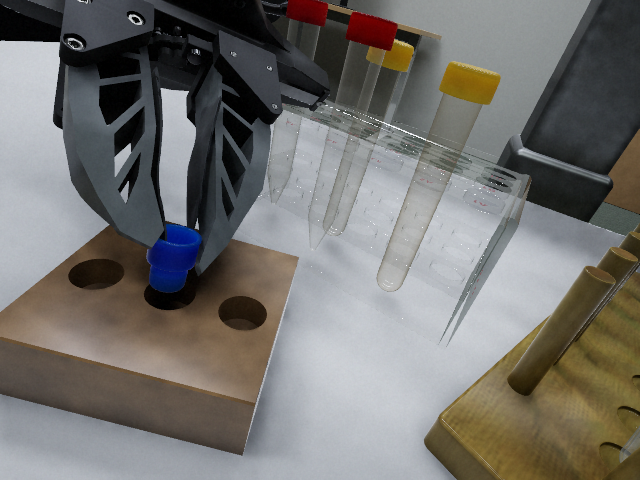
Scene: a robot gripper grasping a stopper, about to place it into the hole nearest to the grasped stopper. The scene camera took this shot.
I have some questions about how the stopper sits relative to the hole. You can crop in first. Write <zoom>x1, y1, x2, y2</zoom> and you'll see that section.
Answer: <zoom>80, 180, 230, 330</zoom>
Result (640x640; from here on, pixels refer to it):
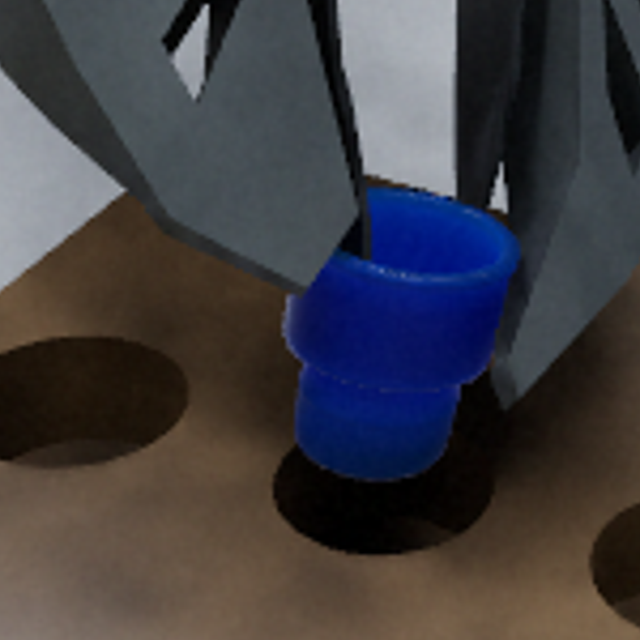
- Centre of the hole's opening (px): (386, 482)
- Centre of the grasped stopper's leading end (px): (368, 447)
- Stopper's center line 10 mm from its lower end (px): (389, 340)
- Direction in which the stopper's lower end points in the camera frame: [-0.30, 0.89, 0.34]
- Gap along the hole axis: 4.6 mm
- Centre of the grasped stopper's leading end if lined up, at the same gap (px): (388, 440)
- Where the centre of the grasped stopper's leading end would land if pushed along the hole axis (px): (367, 490)
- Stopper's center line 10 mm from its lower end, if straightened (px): (372, 350)
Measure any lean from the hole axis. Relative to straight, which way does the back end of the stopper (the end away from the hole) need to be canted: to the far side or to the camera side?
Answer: Camera side
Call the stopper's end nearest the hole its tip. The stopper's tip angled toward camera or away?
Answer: toward
